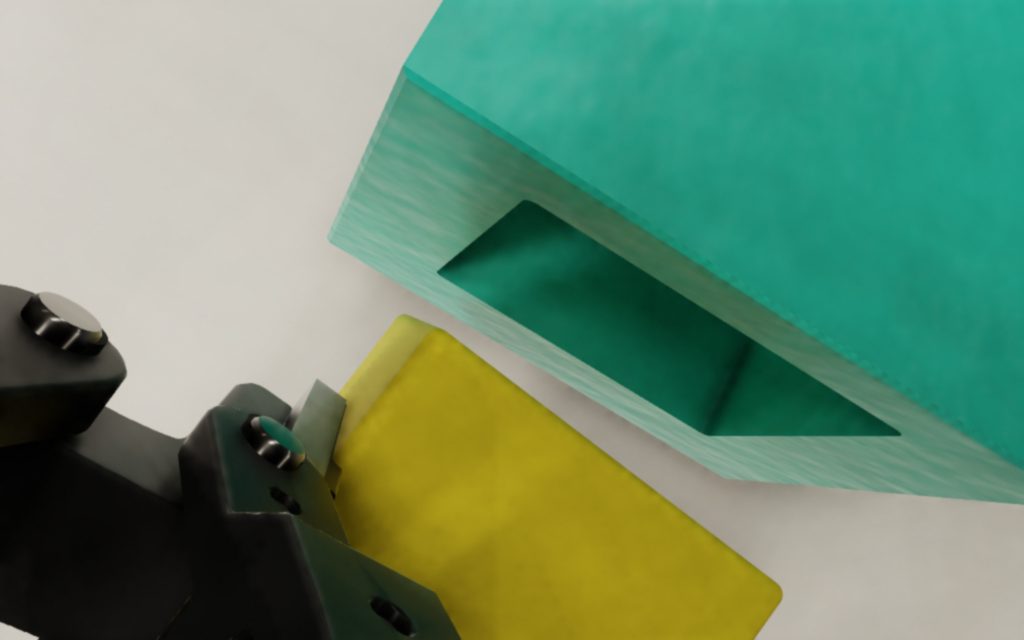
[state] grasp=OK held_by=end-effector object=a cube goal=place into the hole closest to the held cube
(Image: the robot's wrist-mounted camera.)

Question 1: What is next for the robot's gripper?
Swing the cube's rear end 9 deg right and 7 deg to the near side, pivoting on its leading end. Shift the cube 0.003 m right and 0.002 m to the near side. Then slide it straight in.
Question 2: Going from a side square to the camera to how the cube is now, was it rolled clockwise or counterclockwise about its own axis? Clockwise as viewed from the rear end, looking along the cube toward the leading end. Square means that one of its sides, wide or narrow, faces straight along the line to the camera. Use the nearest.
Clockwise
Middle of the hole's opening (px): (635, 342)
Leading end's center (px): (566, 429)
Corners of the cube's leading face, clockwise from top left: (401, 309), (437, 323), (792, 594), (650, 498)
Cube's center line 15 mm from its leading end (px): (497, 523)
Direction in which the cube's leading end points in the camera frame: [0.60, -0.80, 0.08]
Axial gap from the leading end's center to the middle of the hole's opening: 0.014 m
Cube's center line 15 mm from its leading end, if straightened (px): (512, 533)
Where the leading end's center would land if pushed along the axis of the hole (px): (615, 336)
